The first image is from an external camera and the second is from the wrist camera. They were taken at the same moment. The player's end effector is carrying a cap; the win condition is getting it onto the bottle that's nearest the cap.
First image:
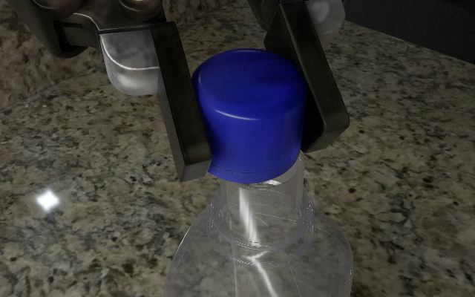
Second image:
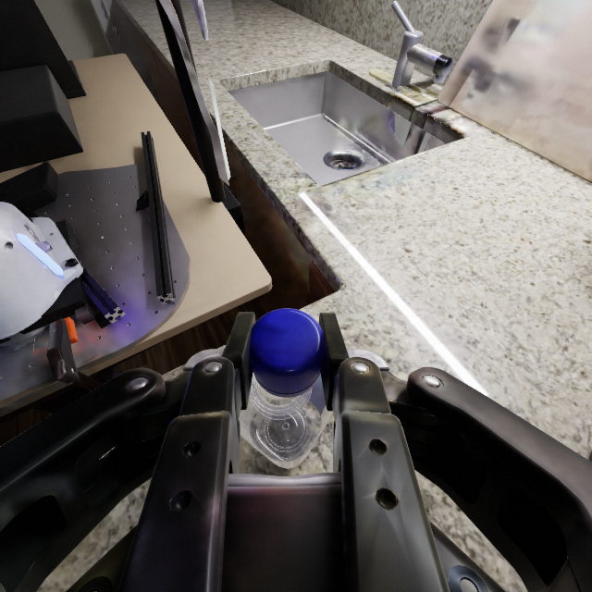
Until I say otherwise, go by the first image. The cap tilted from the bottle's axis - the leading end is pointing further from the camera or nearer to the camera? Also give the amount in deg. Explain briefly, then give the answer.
Leading end at [245, 143]
20 mm back along its center line: [248, 87]
If it were straight, that would be at [245, 82]
The difference has a component of 4.1 px nearer to the camera
At about 2.09 px/mm, that's 4.1 / 2.09 = 2.0 mm
Its back end leans asin(2.0 / 20) = 6° that way, so its leading end points further from the camera
Answer: 6 deg further
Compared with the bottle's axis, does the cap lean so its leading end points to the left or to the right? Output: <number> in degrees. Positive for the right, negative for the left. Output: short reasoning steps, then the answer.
Leading end at [245, 143]
20 mm back along its center line: [248, 87]
If it were straight, that would be at [245, 82]
The difference has a component of 3.1 px to the right
At about 3.89 px/mm, that's 3.1 / 3.89 = 0.8 mm
Its back end leans asin(0.8 / 20) = 2° that way, so its leading end points to the left
Answer: -2
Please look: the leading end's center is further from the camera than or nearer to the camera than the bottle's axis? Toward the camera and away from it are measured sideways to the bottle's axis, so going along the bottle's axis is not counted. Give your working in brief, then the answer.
The first image: leading end at [245, 143], bottle at [261, 161]
The second image: leading end at [287, 363], bottle at [277, 369]
Let g be the gap along the axis, d the offset away from the first image's camera, and s the offset to the right in the first image
s ≈ -4.6 mm
In the first image it looks 5.2 mm out along the axis: 0.76 g + 0.65 d + 0.01 s = 5.2
In the second image it looks 1.7 mm out along the axis: 0.33 g - 0.82 d + 0.46 s = 1.7
Solving: g = 8.1 mm, d = -1.4 mm
Answer: Nearer
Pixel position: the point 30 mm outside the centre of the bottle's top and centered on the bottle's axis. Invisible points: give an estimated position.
[262, 73]
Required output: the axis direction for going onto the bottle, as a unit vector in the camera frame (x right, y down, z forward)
[0.02, 0.78, 0.63]
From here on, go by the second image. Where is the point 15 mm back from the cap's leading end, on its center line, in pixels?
[286, 346]
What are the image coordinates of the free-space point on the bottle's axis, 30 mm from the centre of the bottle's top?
[273, 342]
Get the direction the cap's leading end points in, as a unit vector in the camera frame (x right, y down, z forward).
[0.00, 0.64, 0.77]
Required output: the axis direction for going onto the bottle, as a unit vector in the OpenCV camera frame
[-0.01, 0.56, 0.83]
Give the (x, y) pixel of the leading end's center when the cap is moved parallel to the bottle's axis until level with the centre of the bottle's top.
[287, 369]
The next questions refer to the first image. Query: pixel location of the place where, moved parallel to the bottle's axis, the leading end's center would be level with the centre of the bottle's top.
[246, 164]
